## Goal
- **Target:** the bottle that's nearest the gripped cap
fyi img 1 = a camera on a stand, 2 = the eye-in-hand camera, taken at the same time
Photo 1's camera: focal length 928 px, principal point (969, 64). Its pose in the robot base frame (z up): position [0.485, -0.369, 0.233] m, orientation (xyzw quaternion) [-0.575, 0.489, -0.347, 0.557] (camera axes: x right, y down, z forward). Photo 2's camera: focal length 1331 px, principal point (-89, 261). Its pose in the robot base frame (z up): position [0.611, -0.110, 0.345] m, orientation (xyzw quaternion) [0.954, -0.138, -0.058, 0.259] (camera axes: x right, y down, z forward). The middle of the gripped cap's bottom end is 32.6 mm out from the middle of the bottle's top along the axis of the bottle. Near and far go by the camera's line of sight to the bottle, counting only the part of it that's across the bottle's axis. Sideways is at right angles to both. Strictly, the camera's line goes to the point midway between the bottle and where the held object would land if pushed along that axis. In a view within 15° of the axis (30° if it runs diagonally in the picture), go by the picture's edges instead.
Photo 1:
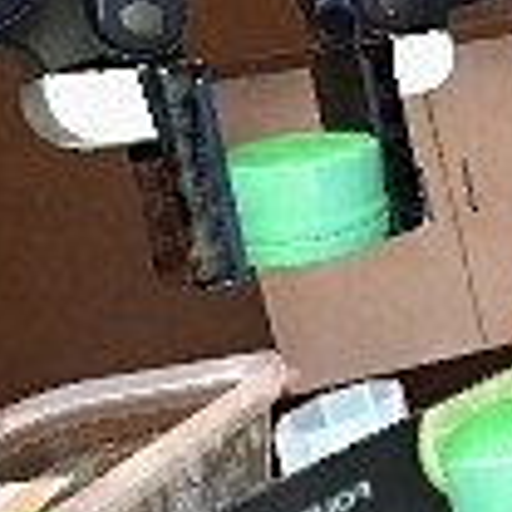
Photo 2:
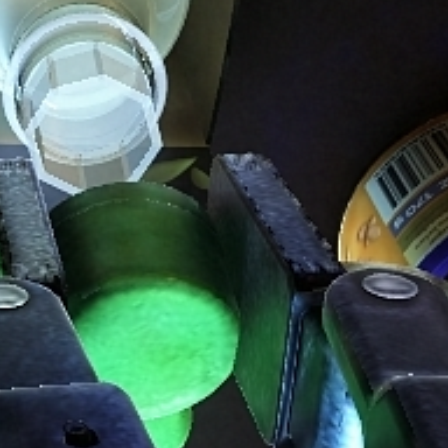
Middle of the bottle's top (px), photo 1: (339, 406)
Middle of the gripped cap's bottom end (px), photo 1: (307, 239)
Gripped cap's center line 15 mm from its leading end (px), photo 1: (298, 160)
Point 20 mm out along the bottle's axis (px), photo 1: (313, 306)
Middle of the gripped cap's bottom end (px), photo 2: (120, 260)
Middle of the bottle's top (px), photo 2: (93, 138)
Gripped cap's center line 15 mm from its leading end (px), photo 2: (137, 339)
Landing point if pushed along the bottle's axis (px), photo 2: (99, 149)
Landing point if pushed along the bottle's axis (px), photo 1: (350, 405)
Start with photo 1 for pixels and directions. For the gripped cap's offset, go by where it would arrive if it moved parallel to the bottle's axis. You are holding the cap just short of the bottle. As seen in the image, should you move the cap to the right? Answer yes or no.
No
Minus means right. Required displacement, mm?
1.7 mm
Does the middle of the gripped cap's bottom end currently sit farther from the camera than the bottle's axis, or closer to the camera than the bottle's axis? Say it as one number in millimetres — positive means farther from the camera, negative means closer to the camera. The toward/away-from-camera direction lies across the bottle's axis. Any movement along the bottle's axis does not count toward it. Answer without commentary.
-1.4
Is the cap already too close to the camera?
Yes
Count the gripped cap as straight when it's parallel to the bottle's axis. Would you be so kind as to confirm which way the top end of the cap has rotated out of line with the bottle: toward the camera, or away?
Toward
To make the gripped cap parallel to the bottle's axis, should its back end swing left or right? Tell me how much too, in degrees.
Left, 6 degrees
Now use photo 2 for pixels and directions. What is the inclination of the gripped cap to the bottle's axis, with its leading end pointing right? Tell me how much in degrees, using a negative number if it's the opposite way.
-1
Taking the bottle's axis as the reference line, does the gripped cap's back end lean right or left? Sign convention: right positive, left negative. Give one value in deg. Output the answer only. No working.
1
